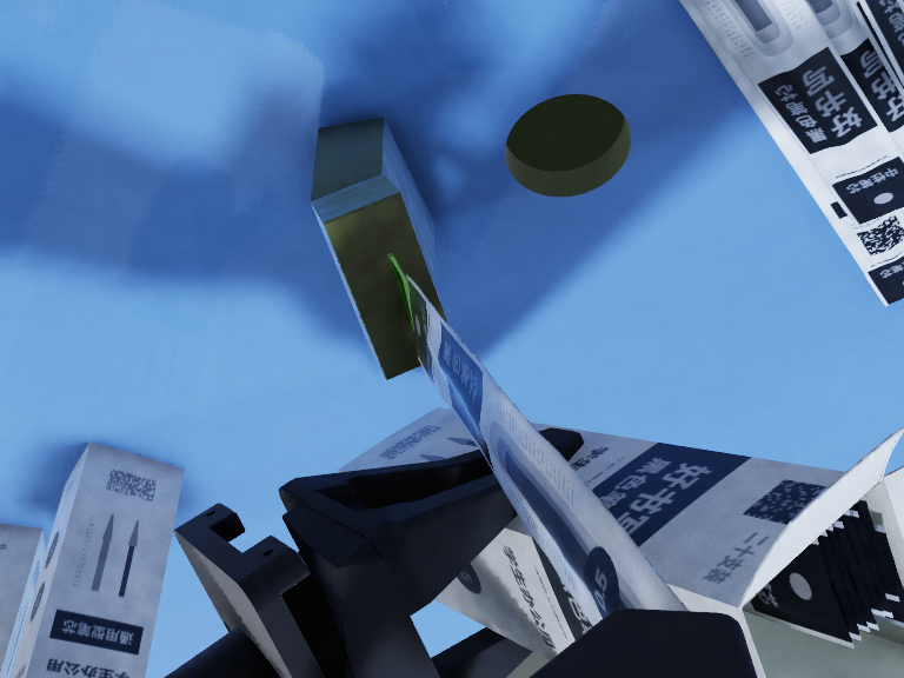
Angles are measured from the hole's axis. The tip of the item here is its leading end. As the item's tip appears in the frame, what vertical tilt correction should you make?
Tip tilted up

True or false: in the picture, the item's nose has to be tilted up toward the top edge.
True

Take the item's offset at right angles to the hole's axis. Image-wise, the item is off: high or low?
Low

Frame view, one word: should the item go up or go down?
up
